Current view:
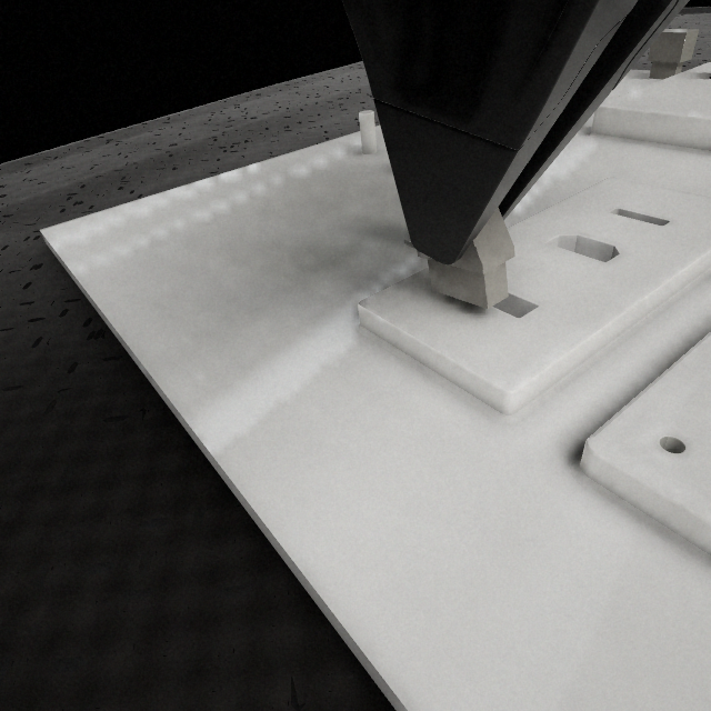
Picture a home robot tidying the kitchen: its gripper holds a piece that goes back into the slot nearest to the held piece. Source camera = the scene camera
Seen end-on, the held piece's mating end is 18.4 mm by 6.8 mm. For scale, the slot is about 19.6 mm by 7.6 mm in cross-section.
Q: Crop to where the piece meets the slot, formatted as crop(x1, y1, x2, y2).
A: crop(370, 200, 590, 420)
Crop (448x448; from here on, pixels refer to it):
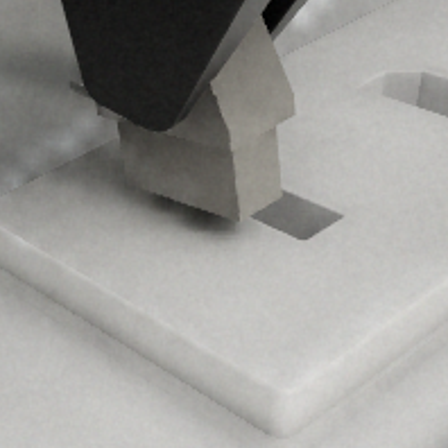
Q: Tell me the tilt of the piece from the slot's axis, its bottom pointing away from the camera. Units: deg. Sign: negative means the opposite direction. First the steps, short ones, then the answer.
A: If it were straight, the piece would be seen about 59° from end-on
It's seen about 63° from end-on
Its top leans 63 - 59 = 4° away from the camera, so its bottom points towards the camera
So: -4
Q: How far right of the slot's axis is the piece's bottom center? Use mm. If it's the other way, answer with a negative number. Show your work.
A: Bottom at (201, 189), slot at (257, 198)
Gap along the axis ≈ 4.1 mm
Pushed straight in, it lands at (200, 219)
Its miss has a component of 56.0 px left
Scale that way ≈ 8.56 px/mm
Offset = 56.0 / 8.56 = 6.5 mm
So: -6.5
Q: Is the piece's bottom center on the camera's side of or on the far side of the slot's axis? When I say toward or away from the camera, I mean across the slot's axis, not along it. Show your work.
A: Bottom at (201, 189), slot at (257, 198)
Gap along the axis ≈ 4.1 mm
Pushed straight in, it lands at (200, 219)
Its miss has a component of 23.3 px towards the camera
Scale that way ≈ 4.39 px/mm
Offset = 23.3 / 4.39 = 5.3 mm
So: Camera's side
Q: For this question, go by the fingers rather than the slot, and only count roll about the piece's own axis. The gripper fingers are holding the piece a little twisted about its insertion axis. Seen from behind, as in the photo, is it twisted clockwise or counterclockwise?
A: Clockwise
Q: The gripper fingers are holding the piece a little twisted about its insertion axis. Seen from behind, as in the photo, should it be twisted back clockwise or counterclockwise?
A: Counterclockwise
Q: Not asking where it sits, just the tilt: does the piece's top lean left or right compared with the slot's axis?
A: Left
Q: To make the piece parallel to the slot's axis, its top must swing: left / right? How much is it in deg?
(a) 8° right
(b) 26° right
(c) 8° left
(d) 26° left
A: a
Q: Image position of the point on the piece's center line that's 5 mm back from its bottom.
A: (196, 150)
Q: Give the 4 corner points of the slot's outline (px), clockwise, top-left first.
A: (175, 182), (216, 160), (345, 214), (303, 240)
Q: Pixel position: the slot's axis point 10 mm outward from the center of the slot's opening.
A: (262, 123)
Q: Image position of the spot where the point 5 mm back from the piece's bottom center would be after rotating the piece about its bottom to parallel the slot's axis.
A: (202, 151)
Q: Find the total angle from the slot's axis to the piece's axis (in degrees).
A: 9°
